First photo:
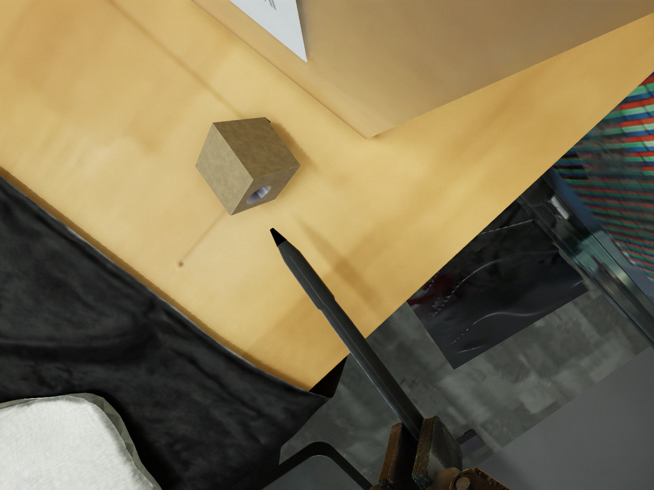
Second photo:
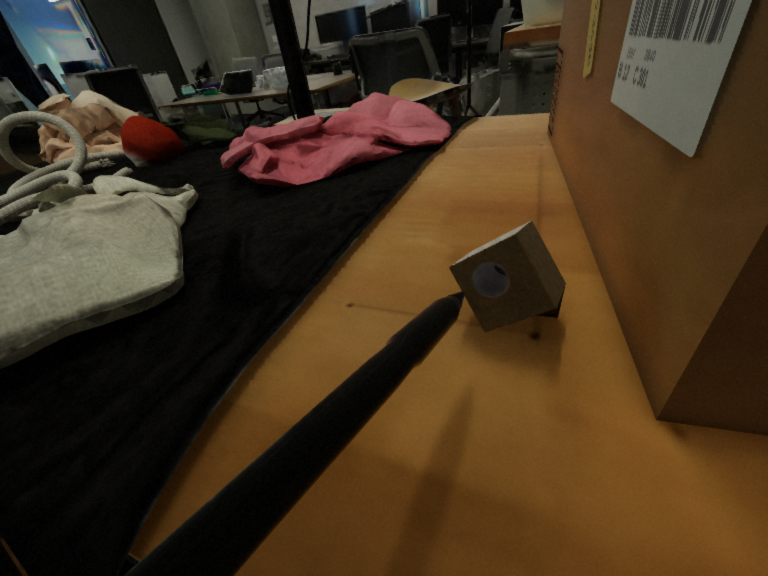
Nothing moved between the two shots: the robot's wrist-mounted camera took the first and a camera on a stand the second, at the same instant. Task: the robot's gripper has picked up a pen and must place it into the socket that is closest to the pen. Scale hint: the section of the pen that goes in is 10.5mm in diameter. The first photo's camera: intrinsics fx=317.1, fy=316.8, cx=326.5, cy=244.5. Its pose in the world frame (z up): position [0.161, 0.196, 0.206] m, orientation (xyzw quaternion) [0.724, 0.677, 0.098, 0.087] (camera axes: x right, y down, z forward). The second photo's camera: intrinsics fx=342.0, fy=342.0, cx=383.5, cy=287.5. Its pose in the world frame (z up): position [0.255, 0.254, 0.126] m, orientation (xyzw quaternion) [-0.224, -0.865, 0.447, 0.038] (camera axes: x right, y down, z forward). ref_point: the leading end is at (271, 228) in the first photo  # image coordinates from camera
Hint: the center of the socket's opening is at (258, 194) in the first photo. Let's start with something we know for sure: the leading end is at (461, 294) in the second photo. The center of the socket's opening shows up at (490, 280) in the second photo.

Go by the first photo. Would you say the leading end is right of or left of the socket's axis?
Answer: Left

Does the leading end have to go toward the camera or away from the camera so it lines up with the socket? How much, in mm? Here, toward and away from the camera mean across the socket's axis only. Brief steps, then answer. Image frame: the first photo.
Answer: The first photo: leading end at (271, 228), socket at (258, 194)
The second photo: leading end at (461, 294), socket at (490, 280)
Let g be the gap along the axis, d the offset away from the first photo's camera, and s the offset to the right in the first photo
s ≈ -5.1 mm
In the first photo it looks 18.0 mm out along the axis: 0.95 g + 0.32 d + 0.01 s = 18.0
In the second photo it looks 10.9 mm out along the axis: 0.4 g + 0.87 d - 0.29 s = 10.9
Solving: g = 18.2 mm, d = 2.5 mm
So: Toward, 2.5 mm

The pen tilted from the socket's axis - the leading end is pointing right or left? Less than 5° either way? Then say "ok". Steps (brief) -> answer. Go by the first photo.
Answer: Leading end at (271, 228)
50 mm back along its center line: (328, 306)
If it were straight, that would be at (327, 306)
The difference has a component of 1.5 px right
At about 1.96 px/mm, that's 1.5 / 1.96 = 0.8 mm
Its rear end leans asin(0.8 / 50) = 1° that way, so its leading end points left
So: ok

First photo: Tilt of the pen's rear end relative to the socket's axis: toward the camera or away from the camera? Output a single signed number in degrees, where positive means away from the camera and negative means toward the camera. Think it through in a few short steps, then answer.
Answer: If it were straight, the pen would be seen about 77° from end-on
It's seen about 78° from end-on
Its rear end leans 78 - 77 = 1° away from the camera, so its leading end points toward the camera
So: 1
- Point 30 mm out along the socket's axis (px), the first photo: (291, 240)
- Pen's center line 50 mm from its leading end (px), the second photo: (398, 357)
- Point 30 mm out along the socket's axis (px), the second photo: (465, 305)
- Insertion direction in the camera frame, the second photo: [0.53, -0.31, 0.79]
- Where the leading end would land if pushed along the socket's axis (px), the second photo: (476, 280)
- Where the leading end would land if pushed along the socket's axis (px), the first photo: (251, 201)
